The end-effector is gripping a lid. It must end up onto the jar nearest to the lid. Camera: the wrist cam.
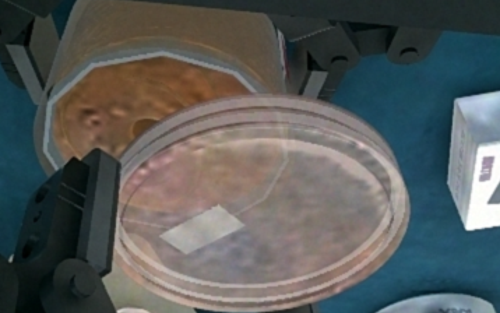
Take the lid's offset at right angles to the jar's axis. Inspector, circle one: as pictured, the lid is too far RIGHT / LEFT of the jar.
Right

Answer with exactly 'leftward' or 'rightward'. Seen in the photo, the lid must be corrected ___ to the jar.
leftward

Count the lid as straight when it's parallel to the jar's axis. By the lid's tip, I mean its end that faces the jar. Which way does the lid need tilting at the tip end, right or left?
Right

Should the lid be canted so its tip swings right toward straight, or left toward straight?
Right

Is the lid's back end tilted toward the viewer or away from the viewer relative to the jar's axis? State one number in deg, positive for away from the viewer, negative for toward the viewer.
-1
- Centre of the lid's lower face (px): (254, 208)
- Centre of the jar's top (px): (167, 155)
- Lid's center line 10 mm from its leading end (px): (256, 234)
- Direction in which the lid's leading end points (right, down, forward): [-0.05, -0.73, 0.68]
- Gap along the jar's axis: 20.7 mm
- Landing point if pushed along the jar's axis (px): (252, 159)
